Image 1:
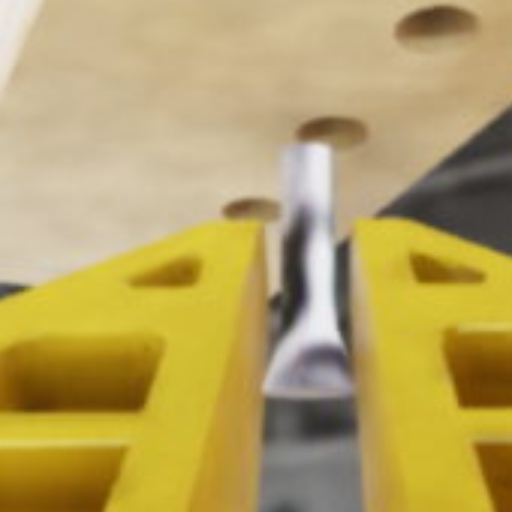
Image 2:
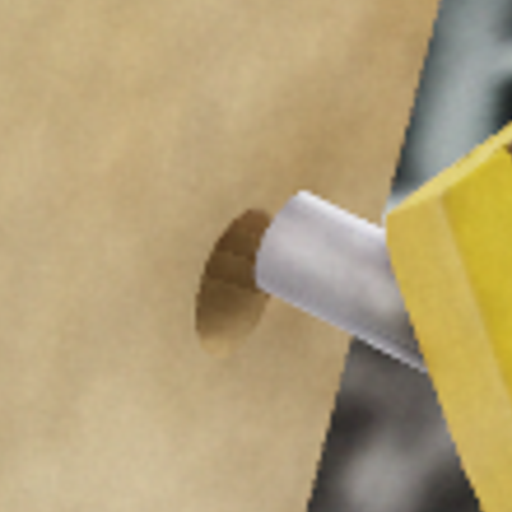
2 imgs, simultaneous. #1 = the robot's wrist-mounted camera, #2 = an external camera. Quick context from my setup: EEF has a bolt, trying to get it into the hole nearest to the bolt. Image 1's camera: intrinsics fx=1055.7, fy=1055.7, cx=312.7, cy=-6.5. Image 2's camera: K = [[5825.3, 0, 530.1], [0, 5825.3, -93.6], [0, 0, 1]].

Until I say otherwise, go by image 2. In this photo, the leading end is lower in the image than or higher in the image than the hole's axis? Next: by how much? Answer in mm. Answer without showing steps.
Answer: Higher, 2.7 mm
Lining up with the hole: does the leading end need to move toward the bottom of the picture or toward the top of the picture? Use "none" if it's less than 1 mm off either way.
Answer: Down
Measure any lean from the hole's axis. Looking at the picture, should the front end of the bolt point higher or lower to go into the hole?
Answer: lower
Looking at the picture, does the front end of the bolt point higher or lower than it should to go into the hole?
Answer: higher
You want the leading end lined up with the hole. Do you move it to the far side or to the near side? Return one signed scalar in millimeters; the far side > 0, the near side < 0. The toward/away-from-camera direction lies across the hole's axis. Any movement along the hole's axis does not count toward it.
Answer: 5.2
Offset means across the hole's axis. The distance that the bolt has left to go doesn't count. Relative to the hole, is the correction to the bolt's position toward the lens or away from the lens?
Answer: Away from the lens
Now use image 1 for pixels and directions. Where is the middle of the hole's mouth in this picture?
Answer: (332,134)
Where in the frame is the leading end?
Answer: (306,151)
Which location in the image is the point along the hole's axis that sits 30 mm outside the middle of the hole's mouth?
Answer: (345,444)
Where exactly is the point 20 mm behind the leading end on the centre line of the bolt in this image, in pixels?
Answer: (308,369)
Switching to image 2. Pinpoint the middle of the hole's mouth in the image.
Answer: (237,283)
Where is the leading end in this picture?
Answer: (284,240)
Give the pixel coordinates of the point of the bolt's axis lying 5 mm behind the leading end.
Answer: (369,283)
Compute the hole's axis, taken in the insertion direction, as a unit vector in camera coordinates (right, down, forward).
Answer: [-0.86, -0.26, 0.44]
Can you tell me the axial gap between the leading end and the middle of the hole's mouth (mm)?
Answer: 4.4 mm
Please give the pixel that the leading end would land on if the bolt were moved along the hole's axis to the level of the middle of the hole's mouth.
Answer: (209,215)
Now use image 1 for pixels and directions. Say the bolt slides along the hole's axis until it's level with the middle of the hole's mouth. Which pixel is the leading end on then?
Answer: (305,111)
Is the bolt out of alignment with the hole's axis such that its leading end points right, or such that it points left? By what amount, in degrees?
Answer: Right, 1°
